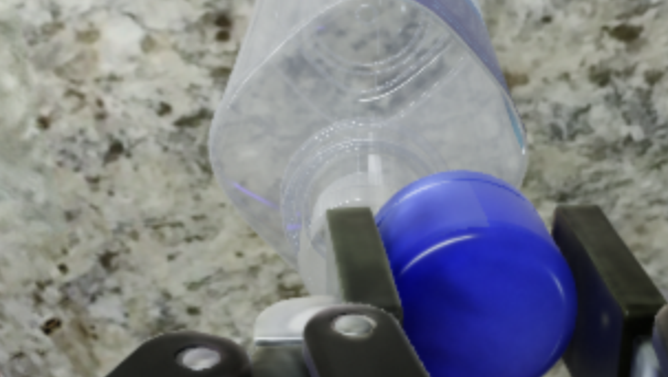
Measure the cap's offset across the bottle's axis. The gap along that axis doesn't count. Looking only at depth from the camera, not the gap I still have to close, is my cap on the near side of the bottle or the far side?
It's on the near side.
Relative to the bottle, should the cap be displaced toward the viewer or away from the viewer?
Away from the viewer
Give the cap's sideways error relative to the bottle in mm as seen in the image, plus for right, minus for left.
+14.8 mm
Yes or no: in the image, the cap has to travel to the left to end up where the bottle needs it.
Yes
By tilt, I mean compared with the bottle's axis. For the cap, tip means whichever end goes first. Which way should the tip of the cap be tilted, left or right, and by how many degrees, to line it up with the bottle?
Right, 6 degrees
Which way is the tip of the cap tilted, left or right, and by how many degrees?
Left, 6 degrees
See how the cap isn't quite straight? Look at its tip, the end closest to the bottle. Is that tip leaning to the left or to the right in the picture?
Left
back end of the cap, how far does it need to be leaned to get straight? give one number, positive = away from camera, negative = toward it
+3°
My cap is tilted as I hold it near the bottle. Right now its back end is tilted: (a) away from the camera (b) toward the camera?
b
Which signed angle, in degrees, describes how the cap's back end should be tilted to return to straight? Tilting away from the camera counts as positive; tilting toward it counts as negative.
+3°
